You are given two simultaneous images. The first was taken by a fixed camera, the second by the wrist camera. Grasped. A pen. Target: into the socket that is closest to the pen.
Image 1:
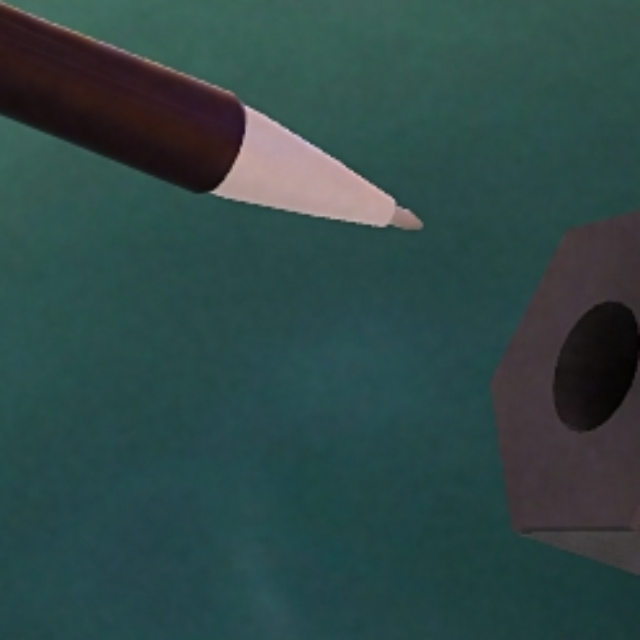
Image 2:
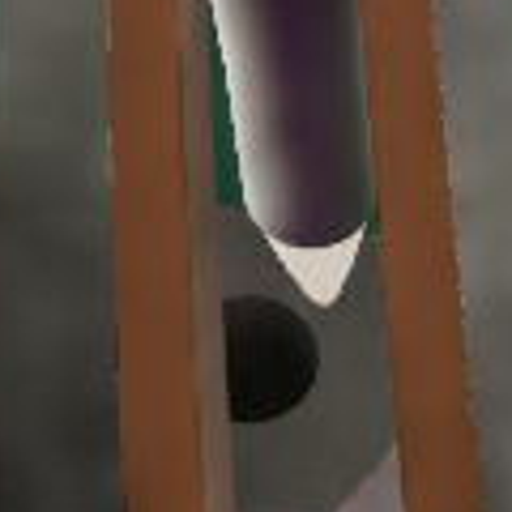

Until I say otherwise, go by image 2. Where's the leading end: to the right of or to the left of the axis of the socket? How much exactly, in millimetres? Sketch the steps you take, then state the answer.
Leading end at (325,304), socket at (248,358)
Gap along the axis ≈ 18.3 mm
Pushed straight in, it lands at (333,385)
Its miss has a component of 80.1 px to the right
Scale that way ≈ 11.63 px/mm
Offset = 80.1 / 11.63 = 6.9 mm
=> right, 6.9 mm

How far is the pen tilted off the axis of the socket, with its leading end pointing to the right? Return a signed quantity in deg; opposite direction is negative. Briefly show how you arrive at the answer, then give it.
Leading end at (325,304)
30 mm back along its center line: (303,130)
If it were straight, that would be at (308,127)
The difference has a component of 4.8 px to the left
At about 15.36 px/mm, that's 4.8 / 15.36 = 0.3 mm
Its tail end leans asin(0.3 / 30) = 1° that way, so its leading end points to the right
=> 1

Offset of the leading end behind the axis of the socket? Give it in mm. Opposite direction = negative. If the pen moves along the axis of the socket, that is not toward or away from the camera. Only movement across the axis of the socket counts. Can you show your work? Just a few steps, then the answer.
Image 2: leading end at (325,304), socket at (248,358)
Image 1: leading end at (420,225), socket at (595,365)
Let g be the gap along the axis, d the offset away from image 2's camera, and s the offset to the right in image 2
s ≈ 6.9 mm
In image 2 it looks 3.2 mm out along the axis: 0.37 g + 0.93 d - 0.05 s = 3.2
In image 1 it looks 17.9 mm out along the axis: 0.84 g + 0.24 d + 0.49 s = 17.9
Solving: g = 18.3 mm, d = -3.5 mm
=> -3.5
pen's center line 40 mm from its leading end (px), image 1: (8,62)
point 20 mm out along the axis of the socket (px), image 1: (403,293)
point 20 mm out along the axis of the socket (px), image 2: (230,267)
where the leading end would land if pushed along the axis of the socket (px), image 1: (590,292)
